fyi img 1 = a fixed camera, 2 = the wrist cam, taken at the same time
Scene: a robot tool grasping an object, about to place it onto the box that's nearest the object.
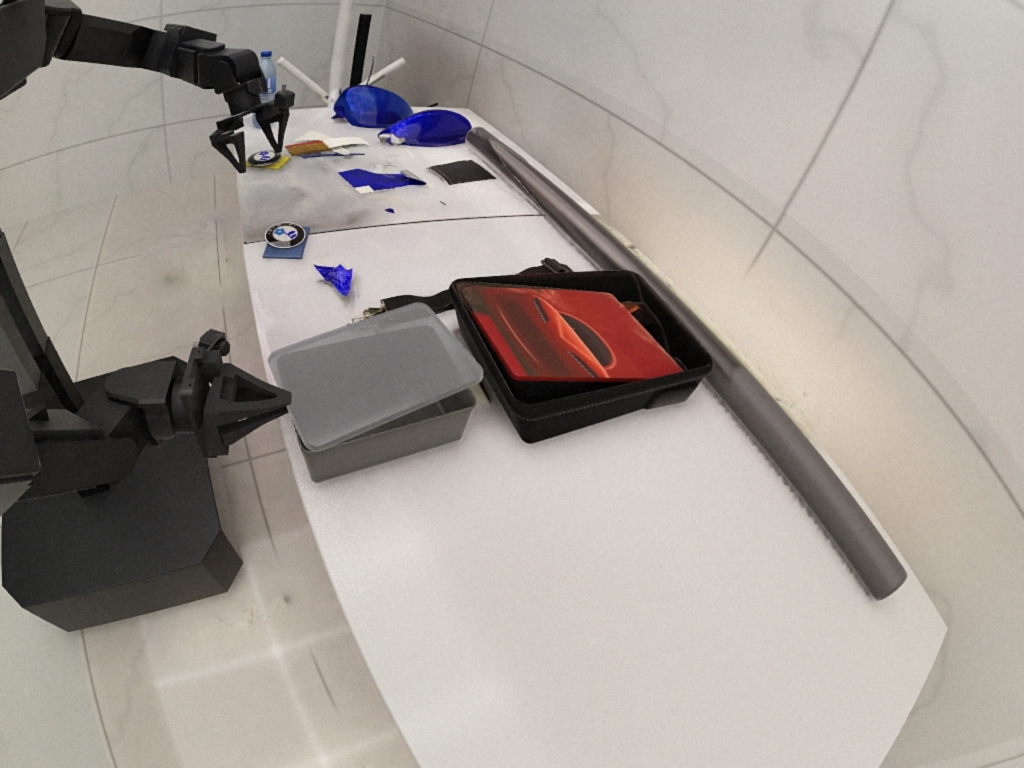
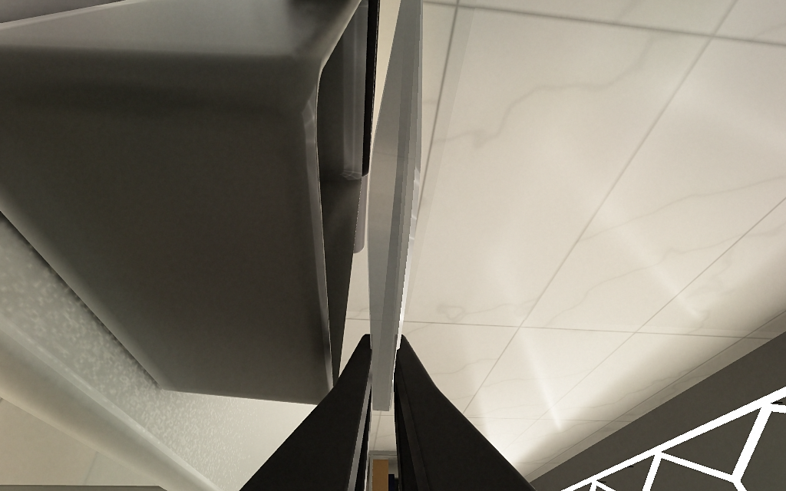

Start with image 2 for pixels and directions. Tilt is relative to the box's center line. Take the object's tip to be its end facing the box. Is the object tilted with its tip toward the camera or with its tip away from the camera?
It's tilted 4.9° with its tip away from the camera.

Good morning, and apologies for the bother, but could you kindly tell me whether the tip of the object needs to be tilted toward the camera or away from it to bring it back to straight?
Toward

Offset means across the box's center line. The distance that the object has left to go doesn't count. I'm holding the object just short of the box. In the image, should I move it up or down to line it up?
up
